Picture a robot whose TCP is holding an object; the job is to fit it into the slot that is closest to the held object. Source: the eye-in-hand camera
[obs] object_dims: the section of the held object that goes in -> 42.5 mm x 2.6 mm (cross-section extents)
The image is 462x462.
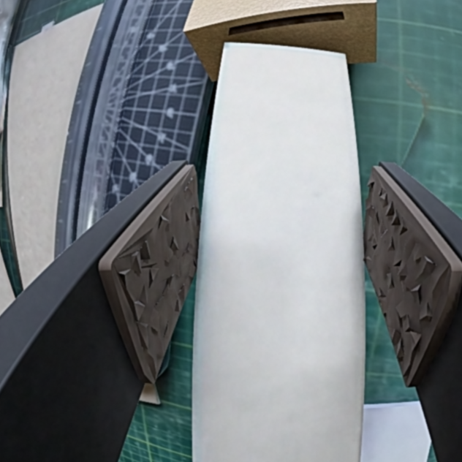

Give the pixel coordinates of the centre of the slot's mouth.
(283, 21)
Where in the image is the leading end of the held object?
(285, 47)
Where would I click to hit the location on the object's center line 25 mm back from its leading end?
(284, 97)
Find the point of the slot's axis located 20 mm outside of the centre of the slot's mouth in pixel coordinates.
(283, 55)
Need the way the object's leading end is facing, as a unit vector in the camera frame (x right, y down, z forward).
[0.02, -0.96, 0.27]
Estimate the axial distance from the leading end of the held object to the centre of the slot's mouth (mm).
11
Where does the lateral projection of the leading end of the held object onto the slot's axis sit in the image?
(283, 39)
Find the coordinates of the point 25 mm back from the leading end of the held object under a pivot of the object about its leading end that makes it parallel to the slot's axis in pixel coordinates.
(284, 97)
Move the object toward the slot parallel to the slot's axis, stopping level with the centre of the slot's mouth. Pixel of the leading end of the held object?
(285, 29)
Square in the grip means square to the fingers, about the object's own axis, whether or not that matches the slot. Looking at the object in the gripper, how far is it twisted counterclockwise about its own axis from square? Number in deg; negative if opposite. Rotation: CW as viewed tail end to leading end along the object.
-6
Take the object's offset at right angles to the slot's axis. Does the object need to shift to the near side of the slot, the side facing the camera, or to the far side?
near
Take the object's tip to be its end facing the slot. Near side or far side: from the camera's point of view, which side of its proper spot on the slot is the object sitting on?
Far side
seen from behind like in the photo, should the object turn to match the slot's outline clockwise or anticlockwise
anticlockwise
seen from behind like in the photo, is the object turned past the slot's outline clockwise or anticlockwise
clockwise
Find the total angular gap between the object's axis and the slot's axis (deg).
0
